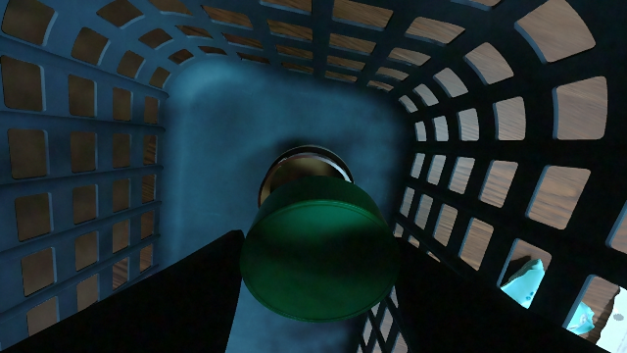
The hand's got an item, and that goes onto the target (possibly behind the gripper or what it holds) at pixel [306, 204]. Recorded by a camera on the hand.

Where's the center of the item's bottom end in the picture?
[318, 235]
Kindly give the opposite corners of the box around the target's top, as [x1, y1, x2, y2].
[257, 154, 356, 249]
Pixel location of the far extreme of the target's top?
[302, 249]
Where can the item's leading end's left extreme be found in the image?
[254, 231]
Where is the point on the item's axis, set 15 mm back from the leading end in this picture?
[319, 256]
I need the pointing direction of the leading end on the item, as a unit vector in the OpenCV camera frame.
[0.00, -0.36, 0.93]
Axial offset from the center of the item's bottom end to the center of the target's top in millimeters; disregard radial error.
16.0 mm
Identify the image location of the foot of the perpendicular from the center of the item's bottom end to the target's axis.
[304, 214]
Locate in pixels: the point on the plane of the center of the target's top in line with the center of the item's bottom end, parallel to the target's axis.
[318, 222]
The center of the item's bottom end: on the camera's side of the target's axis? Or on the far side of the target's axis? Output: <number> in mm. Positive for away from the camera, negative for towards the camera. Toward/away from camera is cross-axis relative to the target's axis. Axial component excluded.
10.9
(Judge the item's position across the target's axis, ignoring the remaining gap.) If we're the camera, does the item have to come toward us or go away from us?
toward us
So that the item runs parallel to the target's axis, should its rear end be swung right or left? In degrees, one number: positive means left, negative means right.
3
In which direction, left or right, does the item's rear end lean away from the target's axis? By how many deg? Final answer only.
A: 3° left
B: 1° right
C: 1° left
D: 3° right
D
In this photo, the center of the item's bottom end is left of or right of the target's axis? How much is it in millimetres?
right, 8.3 mm
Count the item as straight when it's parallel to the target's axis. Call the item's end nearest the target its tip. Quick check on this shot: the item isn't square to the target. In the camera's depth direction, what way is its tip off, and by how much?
Toward the camera, 10°
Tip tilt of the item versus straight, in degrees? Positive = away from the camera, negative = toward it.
-10°
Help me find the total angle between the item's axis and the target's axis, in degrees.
10°
